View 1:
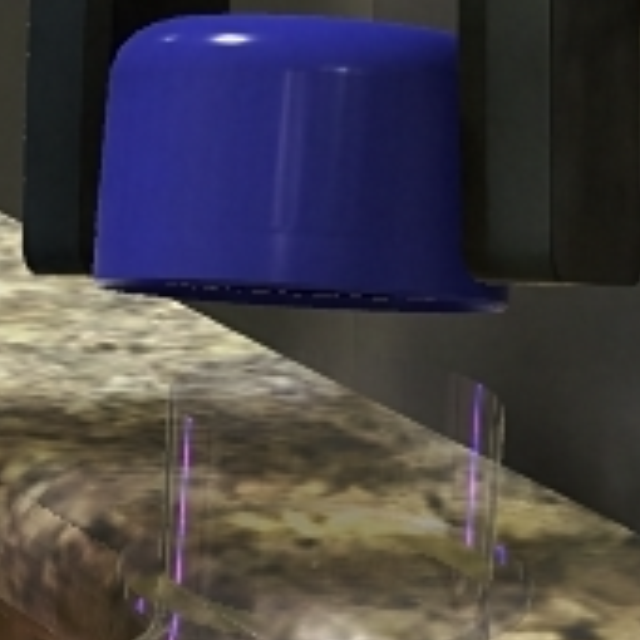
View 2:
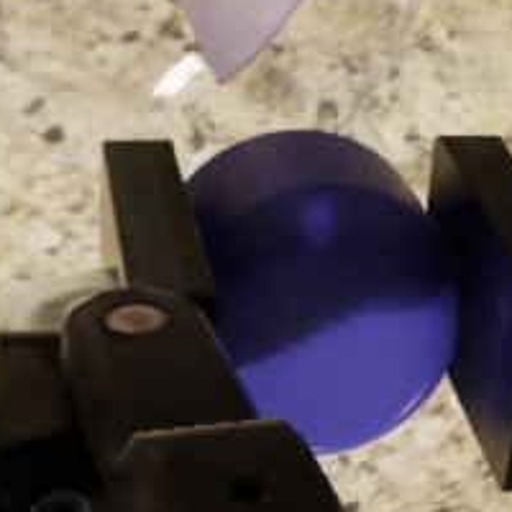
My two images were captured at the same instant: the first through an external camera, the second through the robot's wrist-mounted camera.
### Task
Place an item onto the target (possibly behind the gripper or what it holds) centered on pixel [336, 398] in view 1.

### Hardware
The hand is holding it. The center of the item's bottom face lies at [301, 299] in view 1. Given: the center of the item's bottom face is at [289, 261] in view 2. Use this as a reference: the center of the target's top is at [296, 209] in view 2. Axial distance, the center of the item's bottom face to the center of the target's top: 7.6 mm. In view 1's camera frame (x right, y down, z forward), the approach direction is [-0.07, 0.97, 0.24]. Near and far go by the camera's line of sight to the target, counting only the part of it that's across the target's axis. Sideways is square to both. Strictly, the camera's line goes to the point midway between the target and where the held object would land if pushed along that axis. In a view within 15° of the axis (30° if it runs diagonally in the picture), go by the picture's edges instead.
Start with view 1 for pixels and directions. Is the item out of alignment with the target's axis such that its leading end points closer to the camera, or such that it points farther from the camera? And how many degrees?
closer, 18°
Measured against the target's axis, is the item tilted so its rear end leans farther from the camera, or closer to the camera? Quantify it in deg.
farther, 18°
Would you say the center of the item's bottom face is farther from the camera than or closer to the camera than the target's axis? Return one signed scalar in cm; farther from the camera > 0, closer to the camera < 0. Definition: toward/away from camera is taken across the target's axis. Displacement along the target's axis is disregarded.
0.0
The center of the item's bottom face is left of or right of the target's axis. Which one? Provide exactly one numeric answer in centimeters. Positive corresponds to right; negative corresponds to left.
-0.3
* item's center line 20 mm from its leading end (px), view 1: [316, 34]
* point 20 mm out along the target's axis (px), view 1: [352, 141]
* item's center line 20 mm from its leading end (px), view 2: [326, 340]
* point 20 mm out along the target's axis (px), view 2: [350, 324]
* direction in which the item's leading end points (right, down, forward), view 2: [-0.04, -0.27, 0.96]
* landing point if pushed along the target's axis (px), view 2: [271, 219]
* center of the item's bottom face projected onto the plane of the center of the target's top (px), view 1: [295, 396]
